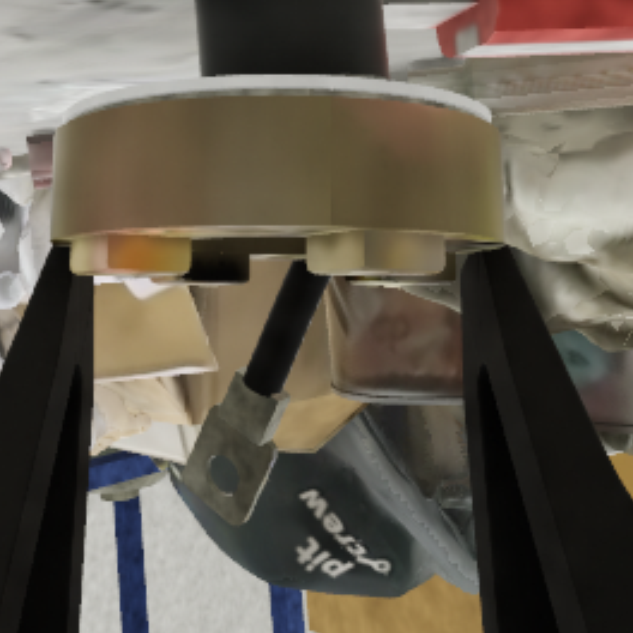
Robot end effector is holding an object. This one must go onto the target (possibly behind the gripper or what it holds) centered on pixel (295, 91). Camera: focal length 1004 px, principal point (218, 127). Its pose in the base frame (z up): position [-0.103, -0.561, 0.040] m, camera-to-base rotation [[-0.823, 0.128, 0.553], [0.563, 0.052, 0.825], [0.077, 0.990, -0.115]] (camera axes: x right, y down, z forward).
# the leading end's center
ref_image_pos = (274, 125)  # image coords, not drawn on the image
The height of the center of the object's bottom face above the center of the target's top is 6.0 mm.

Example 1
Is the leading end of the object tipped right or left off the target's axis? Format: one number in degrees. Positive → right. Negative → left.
4.6

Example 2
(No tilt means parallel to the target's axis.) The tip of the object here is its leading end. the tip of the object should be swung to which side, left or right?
left

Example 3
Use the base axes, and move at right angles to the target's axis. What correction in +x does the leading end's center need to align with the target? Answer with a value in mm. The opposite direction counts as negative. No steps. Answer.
4.1
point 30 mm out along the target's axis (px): (314, 311)

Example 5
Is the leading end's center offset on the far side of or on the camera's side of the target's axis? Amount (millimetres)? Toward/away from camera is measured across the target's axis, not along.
Can't tell exactly from this view: probably between 19.0 mm to the camera's side and 9.0 mm to the camera's side. A closer look or another angle would help.

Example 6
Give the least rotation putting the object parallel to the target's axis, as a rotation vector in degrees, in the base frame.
[-6, -2, 0]
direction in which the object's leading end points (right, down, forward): [0.01, -0.98, 0.19]

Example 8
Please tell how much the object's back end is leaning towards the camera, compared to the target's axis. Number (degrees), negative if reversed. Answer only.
4.8

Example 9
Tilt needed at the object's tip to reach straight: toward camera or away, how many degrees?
Toward, 4.8°
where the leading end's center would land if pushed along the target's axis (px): (270, 77)
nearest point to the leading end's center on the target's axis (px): (299, 134)
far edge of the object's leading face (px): (278, 158)

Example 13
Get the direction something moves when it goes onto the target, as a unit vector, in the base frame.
[0.00, 0.00, -1.00]

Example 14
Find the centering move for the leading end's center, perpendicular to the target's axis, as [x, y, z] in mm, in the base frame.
[4.1, 13.3, 0.0]

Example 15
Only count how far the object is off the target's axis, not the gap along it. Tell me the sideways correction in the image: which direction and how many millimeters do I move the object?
Right, 3.1 mm

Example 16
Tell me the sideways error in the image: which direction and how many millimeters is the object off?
Left, 3.1 mm
